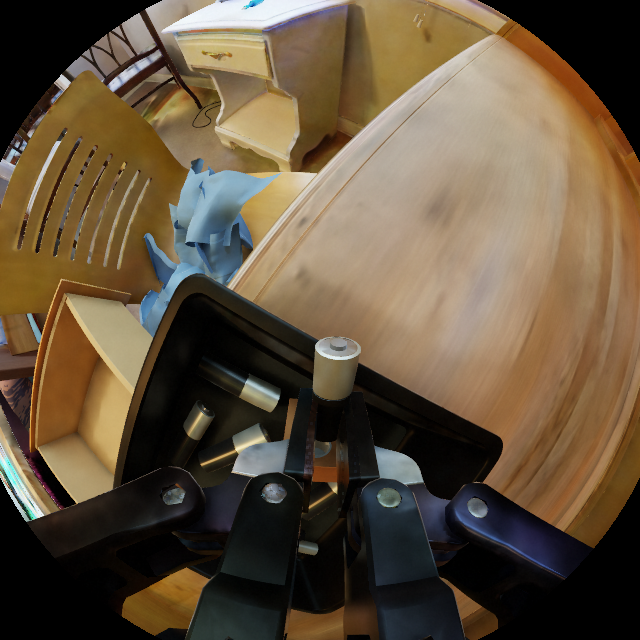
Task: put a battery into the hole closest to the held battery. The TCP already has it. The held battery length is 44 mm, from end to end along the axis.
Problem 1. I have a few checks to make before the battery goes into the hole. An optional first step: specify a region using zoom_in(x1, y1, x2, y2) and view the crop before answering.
zoom_in(230, 340, 410, 520)
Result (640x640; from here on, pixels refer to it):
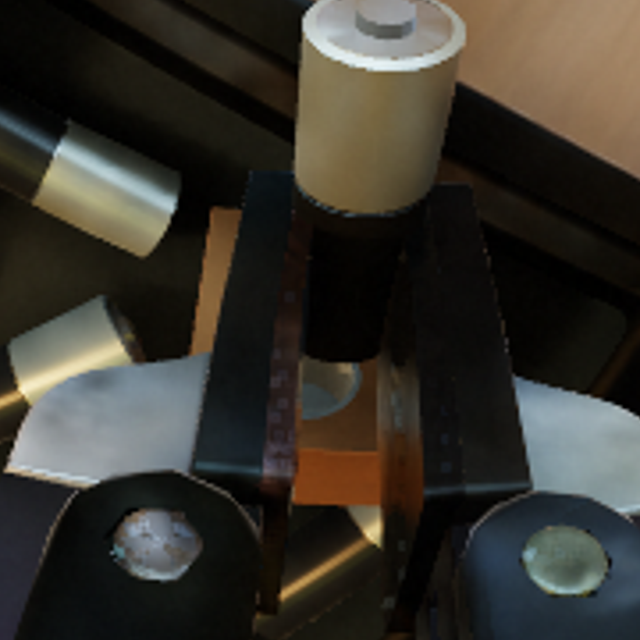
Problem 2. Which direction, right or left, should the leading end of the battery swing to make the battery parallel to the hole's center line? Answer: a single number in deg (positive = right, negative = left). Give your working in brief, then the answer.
Leading end at (340, 330)
30 mm back along its center line: (368, 142)
If it were straight, that would be at (373, 140)
The difference has a component of 4.6 px left
At about 12.27 px/mm, that's 4.6 / 12.27 = 0.4 mm
Its rear end leans asin(0.4 / 30) = 1° that way, so its leading end points right
=> -1
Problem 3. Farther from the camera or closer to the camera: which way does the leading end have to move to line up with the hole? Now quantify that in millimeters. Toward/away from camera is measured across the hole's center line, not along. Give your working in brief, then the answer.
Leading end at (340, 330), hole at (295, 375)
Gap along the axis ≈ 15.4 mm
Pushed straight in, it lands at (329, 393)
Its miss has a component of 13.8 px closer to the camera
Scale that way ≈ 7.06 px/mm
Offset = 13.8 / 7.06 = 2.0 mm
=> Farther, 2.0 mm
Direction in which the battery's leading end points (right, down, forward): [-0.06, 0.84, 0.55]
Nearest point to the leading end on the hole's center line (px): (302, 309)
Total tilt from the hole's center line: 1 degree
